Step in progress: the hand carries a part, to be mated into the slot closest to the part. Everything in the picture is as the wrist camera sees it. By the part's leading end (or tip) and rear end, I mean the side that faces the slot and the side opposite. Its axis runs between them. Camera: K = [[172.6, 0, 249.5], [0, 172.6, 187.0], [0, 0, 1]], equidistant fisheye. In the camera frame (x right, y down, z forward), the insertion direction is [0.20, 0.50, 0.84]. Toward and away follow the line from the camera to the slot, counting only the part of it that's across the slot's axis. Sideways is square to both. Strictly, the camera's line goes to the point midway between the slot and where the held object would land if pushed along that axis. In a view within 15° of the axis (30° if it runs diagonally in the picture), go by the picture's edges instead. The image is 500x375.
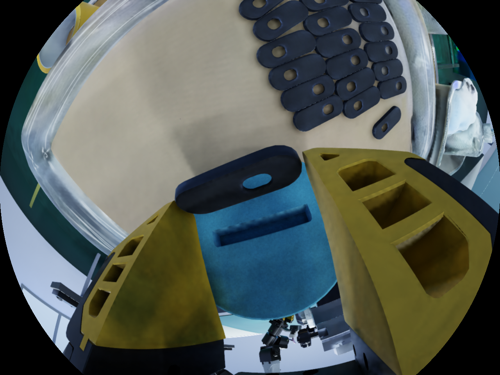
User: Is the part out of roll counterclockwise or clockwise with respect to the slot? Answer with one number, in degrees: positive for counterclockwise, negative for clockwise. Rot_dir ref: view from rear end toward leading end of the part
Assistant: -2
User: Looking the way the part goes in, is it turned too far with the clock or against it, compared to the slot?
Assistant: With it
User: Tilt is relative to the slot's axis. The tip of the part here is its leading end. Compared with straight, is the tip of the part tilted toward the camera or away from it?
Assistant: The tip is tilted 4° toward the camera.
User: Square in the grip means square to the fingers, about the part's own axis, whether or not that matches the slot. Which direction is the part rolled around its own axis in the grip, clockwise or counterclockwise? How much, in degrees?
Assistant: counterclockwise, 1°
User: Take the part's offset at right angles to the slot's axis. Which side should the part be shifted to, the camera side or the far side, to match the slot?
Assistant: The camera side, 4 mm.
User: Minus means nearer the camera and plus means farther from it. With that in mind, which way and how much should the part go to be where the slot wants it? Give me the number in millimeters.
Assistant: -4 mm
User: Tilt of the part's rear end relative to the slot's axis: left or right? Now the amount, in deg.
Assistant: left, 8°
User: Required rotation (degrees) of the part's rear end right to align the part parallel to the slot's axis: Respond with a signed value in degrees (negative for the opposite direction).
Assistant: 8
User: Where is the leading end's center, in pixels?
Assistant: (245, 197)
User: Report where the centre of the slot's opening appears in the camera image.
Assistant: (261, 226)
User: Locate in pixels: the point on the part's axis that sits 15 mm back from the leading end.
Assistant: (228, 178)
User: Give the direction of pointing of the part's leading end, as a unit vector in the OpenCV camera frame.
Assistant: [0.35, 0.49, 0.80]
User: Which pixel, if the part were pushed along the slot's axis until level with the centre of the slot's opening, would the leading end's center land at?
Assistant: (256, 220)
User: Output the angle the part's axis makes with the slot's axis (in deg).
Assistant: 9°
